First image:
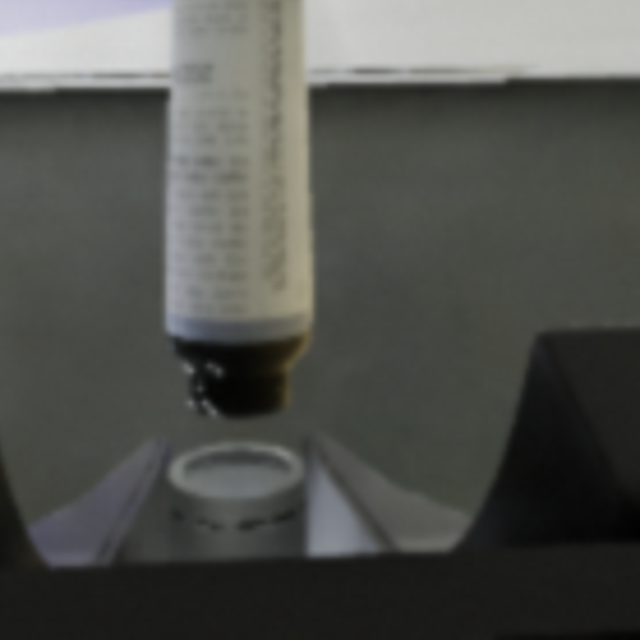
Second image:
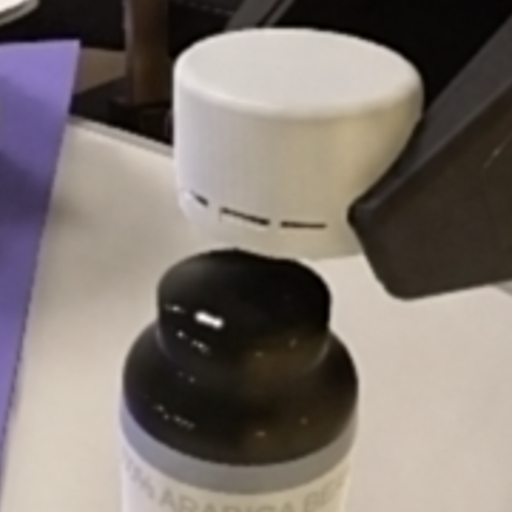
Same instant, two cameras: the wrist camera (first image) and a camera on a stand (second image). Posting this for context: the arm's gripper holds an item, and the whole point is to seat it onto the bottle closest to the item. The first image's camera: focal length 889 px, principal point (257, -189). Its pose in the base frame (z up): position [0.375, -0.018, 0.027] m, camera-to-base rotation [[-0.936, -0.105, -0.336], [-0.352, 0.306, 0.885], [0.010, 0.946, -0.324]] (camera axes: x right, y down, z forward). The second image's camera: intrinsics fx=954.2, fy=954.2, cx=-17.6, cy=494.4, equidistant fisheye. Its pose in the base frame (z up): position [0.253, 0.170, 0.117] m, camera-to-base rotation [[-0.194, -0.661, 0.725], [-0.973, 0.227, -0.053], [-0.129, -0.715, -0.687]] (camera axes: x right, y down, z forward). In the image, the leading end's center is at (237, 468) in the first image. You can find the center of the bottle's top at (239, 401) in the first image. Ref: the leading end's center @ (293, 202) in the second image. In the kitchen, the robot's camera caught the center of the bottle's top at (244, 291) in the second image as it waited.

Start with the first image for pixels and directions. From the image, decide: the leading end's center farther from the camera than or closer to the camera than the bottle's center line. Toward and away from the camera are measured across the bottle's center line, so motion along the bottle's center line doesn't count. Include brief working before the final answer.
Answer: The first image: leading end at (237, 468), bottle at (239, 401)
The second image: leading end at (293, 202), bottle at (244, 291)
Let g be the gap along the axis, d the offset away from the first image's camera, and s the offset to the right in the first image
s ≈ -0.4 mm
In the first image it looks 8.4 mm out along the axis: 0.97 g - 0.25 d = 8.4
In the second image it looks 4.3 mm across the axis (right is positive): -0.71 d + 0.7 s = 4.3
Solving: g = 7.0 mm, d = -6.5 mm
Final answer: closer
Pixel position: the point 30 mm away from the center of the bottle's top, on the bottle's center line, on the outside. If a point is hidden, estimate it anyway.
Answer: (240, 634)
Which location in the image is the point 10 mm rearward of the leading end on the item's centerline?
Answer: (237, 548)
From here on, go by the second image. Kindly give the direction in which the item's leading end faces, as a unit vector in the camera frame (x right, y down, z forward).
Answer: [0.14, 0.71, 0.69]
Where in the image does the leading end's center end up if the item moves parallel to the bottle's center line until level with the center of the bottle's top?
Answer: (290, 268)
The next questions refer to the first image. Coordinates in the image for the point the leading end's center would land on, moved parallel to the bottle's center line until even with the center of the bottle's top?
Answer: (237, 414)
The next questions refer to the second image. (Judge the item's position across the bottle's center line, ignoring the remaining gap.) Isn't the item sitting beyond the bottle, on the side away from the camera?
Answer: Yes
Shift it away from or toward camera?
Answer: Toward
